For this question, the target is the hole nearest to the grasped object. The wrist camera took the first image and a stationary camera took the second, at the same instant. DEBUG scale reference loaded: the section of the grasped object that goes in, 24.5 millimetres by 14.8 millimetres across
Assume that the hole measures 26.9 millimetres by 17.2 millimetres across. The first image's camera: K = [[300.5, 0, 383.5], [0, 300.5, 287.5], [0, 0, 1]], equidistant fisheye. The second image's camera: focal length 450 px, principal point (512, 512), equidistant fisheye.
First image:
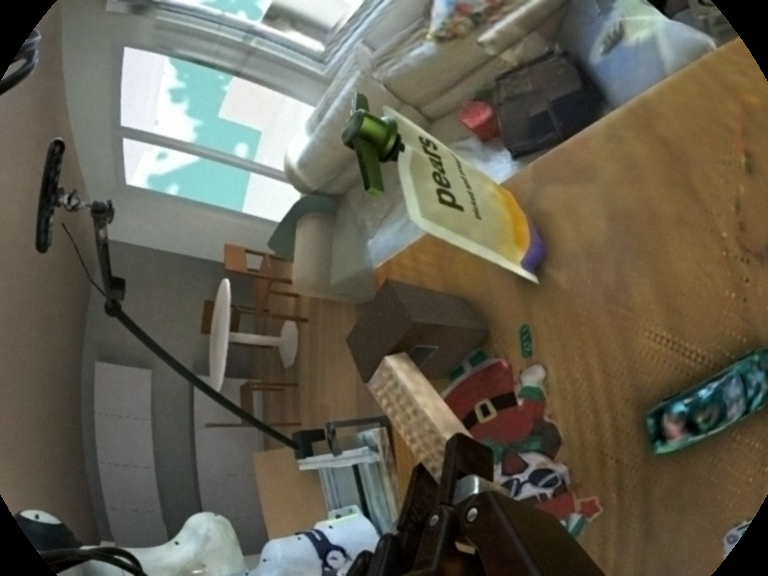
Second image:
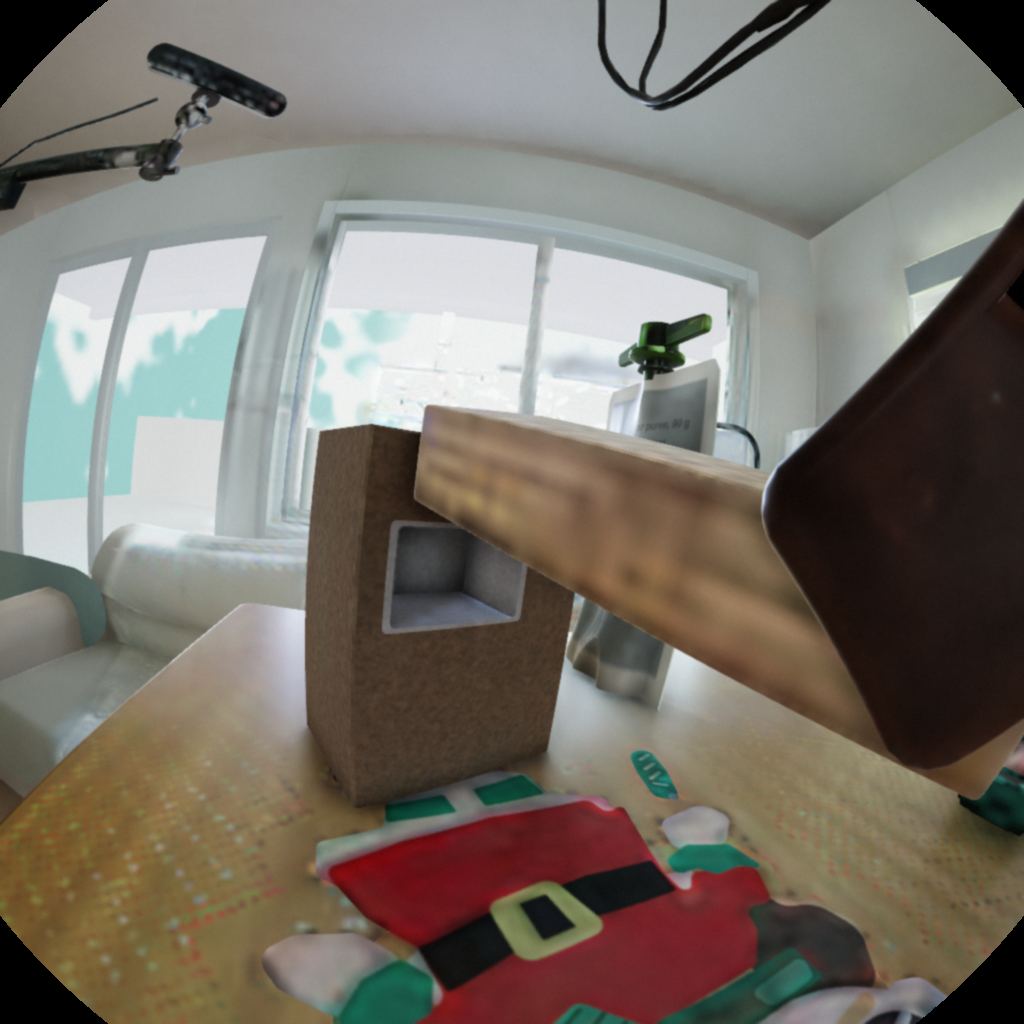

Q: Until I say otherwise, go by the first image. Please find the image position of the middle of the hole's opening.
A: (413, 362)
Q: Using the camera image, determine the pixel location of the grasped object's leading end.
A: (385, 368)
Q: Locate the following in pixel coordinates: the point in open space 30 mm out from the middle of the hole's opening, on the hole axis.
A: (437, 405)
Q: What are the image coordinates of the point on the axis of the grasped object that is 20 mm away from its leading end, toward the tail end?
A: (407, 398)
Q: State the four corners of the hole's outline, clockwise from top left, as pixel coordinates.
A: (416, 346), (437, 347), (411, 375), (389, 376)
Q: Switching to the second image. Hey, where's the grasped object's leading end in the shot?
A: (482, 453)
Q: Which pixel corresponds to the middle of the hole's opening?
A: (463, 577)
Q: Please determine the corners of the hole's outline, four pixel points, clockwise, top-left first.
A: (398, 525), (526, 531), (515, 617), (389, 629)
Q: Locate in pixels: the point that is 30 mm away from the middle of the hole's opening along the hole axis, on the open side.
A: (591, 632)
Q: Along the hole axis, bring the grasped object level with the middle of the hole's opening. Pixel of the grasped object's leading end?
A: (471, 453)
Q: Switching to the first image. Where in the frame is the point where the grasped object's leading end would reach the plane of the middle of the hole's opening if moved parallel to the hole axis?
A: (383, 363)
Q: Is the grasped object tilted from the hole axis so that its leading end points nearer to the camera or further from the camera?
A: nearer
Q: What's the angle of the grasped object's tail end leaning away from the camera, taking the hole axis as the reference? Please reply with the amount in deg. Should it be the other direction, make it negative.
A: 6
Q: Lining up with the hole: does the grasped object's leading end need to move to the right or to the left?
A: right
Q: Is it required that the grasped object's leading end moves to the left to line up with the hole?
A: no
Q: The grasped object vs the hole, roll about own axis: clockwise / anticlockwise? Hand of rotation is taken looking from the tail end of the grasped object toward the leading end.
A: anticlockwise
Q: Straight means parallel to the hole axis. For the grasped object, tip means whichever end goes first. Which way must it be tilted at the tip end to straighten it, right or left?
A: right
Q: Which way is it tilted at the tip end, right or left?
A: left
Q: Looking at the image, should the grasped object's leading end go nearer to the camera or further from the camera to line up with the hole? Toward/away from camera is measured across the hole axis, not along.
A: further
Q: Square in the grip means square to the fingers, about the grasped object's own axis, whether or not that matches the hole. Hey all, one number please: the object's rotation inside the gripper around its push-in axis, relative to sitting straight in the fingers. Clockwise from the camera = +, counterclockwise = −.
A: -5°
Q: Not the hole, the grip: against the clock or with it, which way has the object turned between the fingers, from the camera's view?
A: against
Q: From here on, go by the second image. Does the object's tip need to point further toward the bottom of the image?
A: Yes
